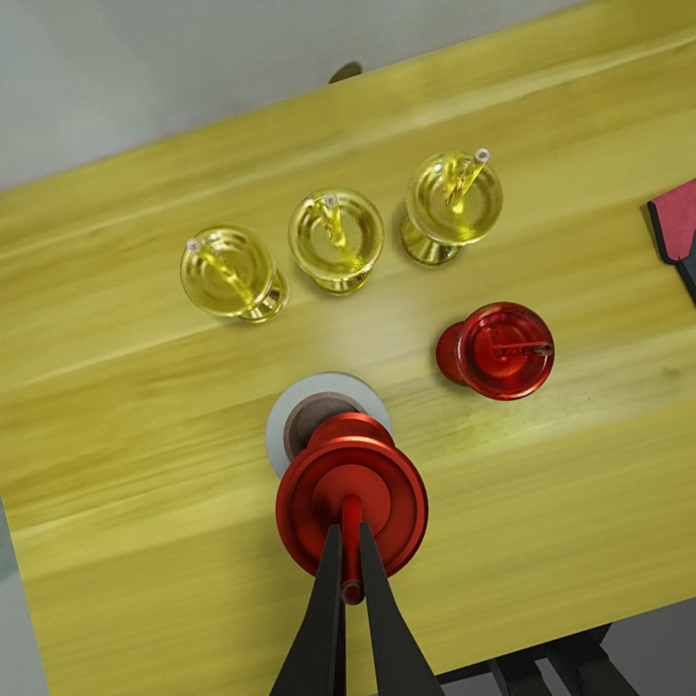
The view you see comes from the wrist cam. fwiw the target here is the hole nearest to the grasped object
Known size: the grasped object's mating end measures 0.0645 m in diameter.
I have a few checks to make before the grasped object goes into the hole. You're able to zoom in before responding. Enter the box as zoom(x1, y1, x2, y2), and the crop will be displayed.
zoom(170, 330, 460, 620)
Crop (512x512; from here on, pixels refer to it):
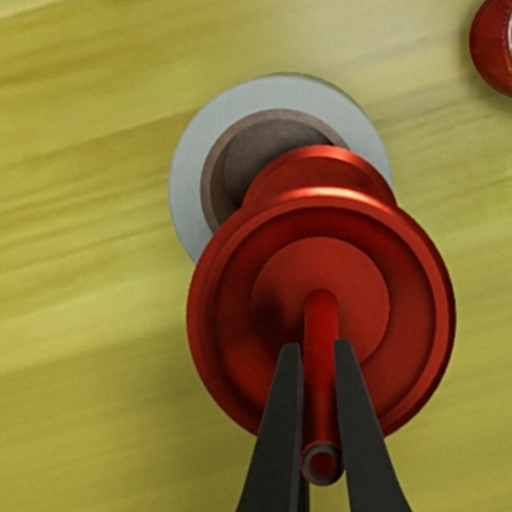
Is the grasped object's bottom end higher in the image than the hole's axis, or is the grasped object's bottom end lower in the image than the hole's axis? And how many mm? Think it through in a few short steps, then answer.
Leading end at (319, 225), hole at (280, 189)
Gap along the axis ≈ 34.1 mm
Pushed straight in, it lands at (320, 202)
Its miss has a component of 12.3 px toward the bottom of the picture
Scale that way ≈ 2.18 px/mm
Offset = 12.3 / 2.18 = 5.6 mm
=> lower, 5.6 mm
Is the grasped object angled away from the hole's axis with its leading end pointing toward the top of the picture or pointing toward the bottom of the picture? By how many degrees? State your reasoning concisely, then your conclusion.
Leading end at (319, 225)
50 mm back along its center line: (320, 278)
If it were straight, that would be at (318, 274)
The difference has a component of 3.6 px toward the bottom of the picture
At about 3.22 px/mm, that's 3.6 / 3.22 = 1.1 mm
Its rear end leans asin(1.1 / 50) = 1° that way, so its leading end points toward the top of the picture
=> up, 1 degree
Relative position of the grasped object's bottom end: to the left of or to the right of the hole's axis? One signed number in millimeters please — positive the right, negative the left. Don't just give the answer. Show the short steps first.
Leading end at (319, 225), hole at (280, 189)
Gap along the axis ≈ 34.1 mm
Pushed straight in, it lands at (320, 202)
Its miss has a component of 40.4 px to the right
Scale that way ≈ 2.15 px/mm
Offset = 40.4 / 2.15 = 18.8 mm
=> 18.8
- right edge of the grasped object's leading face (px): (399, 225)
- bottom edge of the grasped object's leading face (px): (320, 305)
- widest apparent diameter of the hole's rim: 142 px
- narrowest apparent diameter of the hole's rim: 140 px
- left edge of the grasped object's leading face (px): (240, 224)
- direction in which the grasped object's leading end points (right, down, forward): [0.01, 0.01, 1.00]
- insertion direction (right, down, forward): [0.02, 0.03, 1.00]
